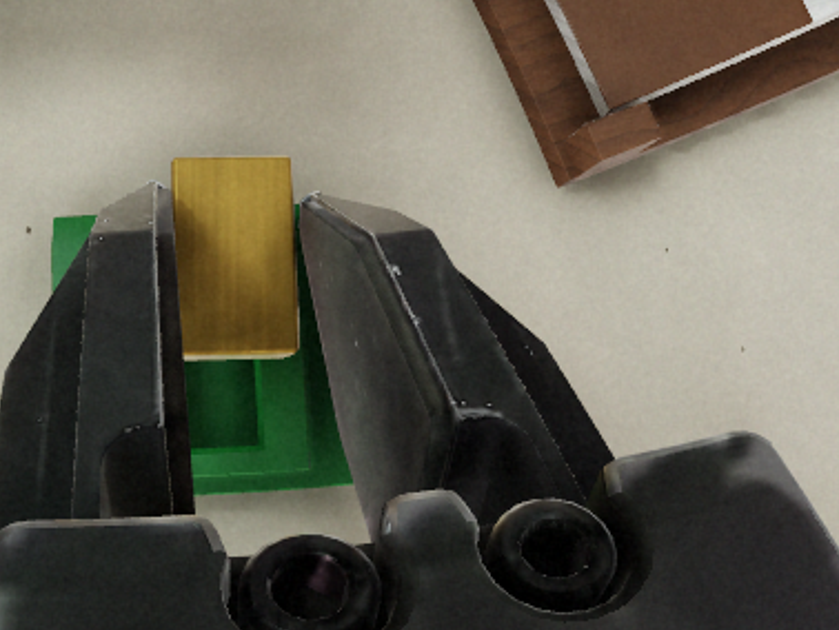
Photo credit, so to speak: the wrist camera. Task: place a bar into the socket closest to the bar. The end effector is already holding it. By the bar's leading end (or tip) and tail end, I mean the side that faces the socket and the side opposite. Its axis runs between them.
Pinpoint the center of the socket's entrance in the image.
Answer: [199, 359]
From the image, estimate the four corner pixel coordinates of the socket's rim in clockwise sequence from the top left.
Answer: [134, 268], [254, 261], [266, 451], [141, 457]
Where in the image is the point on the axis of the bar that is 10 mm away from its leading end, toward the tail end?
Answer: [232, 258]
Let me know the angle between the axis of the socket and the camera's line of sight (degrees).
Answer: 3°
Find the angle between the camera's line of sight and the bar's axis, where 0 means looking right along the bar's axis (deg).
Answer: 9°
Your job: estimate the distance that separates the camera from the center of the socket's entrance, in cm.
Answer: 12.0 cm
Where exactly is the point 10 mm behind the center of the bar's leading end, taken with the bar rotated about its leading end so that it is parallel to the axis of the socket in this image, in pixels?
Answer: [230, 256]
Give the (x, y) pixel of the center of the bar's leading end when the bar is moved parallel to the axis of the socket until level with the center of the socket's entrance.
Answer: [228, 271]
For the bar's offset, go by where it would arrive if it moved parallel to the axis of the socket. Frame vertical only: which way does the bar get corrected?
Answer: Toward the bottom
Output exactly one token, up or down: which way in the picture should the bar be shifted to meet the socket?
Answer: down
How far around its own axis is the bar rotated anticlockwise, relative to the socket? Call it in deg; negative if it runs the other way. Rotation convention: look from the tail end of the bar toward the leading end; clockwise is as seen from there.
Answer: -2
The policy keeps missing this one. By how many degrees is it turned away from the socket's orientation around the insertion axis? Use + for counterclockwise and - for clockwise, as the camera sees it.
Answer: -2°
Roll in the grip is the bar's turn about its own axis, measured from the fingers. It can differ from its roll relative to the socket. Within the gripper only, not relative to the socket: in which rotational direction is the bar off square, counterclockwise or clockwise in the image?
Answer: Clockwise
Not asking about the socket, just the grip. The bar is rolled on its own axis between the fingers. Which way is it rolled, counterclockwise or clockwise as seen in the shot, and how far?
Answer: Clockwise, 3°
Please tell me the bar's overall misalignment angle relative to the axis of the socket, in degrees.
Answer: 2°
